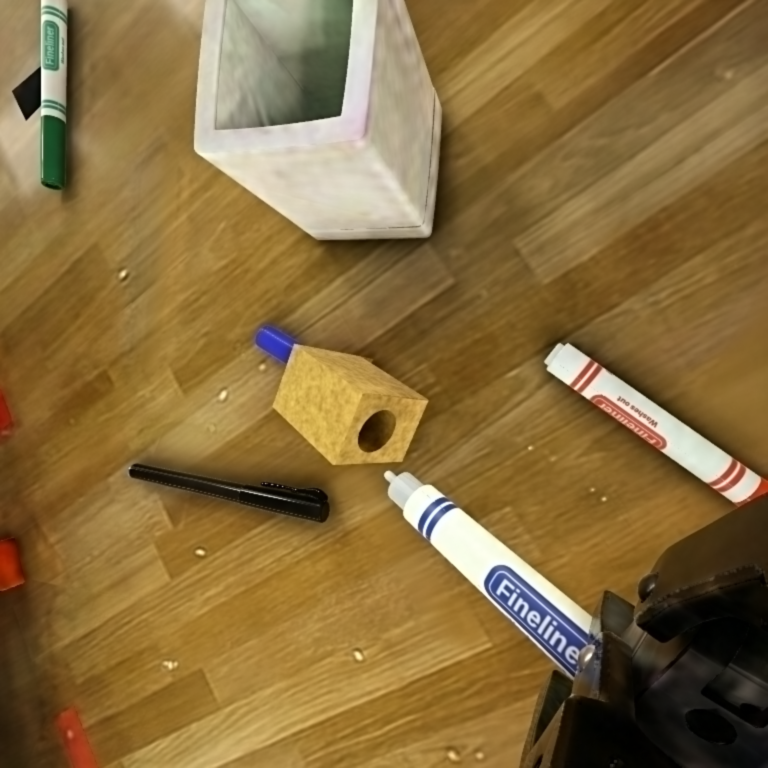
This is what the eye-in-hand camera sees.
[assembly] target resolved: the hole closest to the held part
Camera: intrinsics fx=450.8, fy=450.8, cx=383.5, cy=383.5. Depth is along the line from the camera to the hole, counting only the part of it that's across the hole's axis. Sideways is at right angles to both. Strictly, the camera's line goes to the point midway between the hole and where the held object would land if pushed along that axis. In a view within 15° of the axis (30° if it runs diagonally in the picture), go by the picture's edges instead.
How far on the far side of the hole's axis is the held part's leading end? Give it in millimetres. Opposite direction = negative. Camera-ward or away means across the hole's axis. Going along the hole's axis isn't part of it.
-4
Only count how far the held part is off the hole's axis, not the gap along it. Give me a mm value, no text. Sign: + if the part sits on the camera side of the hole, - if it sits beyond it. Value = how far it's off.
4
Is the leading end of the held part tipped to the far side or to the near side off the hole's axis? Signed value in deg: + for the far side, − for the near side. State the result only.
0.6
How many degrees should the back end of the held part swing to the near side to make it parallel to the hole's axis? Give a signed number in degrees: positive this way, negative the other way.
-0.6
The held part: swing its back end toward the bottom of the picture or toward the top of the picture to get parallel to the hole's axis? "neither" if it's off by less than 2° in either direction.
neither
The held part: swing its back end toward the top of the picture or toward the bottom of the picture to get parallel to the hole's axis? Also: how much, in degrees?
up, 0.7°
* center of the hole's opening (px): [377, 431]
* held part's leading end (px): [385, 472]
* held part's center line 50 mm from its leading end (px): [493, 569]
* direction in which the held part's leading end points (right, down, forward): [-0.62, -0.42, 0.66]
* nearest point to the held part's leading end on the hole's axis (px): [408, 455]
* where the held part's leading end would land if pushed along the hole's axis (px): [356, 446]
